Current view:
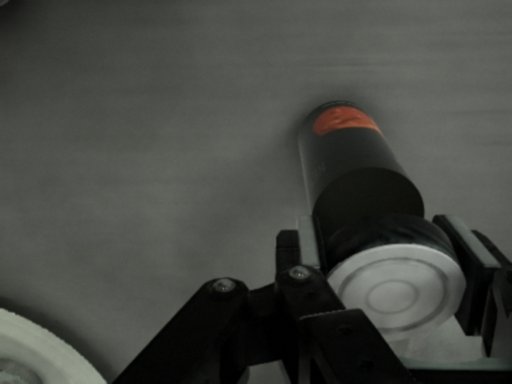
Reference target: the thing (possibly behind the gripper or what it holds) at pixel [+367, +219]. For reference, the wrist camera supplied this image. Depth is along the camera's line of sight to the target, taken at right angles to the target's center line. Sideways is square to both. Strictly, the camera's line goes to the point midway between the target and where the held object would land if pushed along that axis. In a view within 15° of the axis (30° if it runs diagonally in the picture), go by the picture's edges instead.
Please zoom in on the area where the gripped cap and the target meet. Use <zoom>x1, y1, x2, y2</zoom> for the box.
<zoom>222, 94, 512, 384</zoom>
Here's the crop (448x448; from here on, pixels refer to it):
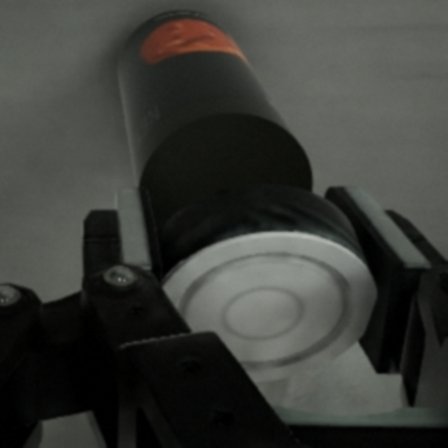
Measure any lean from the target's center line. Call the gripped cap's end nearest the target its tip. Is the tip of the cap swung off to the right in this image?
Yes.
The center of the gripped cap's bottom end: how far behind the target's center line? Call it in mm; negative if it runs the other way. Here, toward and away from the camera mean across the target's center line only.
-1.6
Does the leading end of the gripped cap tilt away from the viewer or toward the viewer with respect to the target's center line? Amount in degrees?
Toward, 11 degrees
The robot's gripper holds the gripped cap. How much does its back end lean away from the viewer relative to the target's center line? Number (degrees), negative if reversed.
11
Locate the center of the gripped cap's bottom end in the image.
(249, 263)
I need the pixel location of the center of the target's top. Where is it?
(225, 193)
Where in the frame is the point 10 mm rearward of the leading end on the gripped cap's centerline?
(259, 302)
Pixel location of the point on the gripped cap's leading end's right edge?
(355, 235)
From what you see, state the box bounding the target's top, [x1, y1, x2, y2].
[138, 112, 312, 266]
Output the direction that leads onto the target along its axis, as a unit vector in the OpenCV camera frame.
[0.02, -0.43, 0.90]
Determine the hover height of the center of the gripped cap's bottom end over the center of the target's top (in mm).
31.0 mm
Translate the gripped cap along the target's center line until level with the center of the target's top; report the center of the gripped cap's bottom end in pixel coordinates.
(221, 187)
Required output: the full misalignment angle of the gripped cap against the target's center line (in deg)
12 degrees
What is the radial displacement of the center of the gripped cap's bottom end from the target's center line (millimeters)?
1.7 mm
